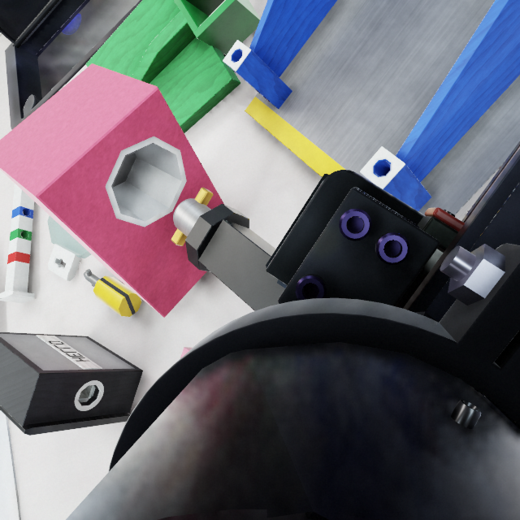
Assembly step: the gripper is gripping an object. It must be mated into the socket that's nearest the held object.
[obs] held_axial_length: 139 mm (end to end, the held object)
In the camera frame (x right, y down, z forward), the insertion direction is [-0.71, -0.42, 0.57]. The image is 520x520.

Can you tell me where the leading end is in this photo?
(185, 212)
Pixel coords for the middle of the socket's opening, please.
(148, 183)
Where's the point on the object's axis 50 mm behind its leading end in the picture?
(261, 274)
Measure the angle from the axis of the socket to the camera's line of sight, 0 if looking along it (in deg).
38.7 degrees
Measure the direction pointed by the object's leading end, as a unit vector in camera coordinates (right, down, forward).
[-0.68, -0.54, 0.49]
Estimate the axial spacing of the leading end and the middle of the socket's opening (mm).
11.6 mm
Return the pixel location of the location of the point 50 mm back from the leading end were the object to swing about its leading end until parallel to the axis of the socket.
(265, 259)
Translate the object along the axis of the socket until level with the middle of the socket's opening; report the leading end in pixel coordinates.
(170, 203)
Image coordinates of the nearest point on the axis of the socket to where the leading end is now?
(164, 192)
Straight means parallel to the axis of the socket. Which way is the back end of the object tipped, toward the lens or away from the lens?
Away from the lens
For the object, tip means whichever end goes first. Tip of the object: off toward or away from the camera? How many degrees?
Toward, 4.6°
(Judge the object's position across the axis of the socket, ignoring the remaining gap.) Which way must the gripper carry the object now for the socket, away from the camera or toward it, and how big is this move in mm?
Toward the camera, 16.3 mm.
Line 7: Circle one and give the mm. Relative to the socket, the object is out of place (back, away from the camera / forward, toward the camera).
Back, away from the camera, 16.3 mm
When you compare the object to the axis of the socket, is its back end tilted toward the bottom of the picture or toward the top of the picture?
down
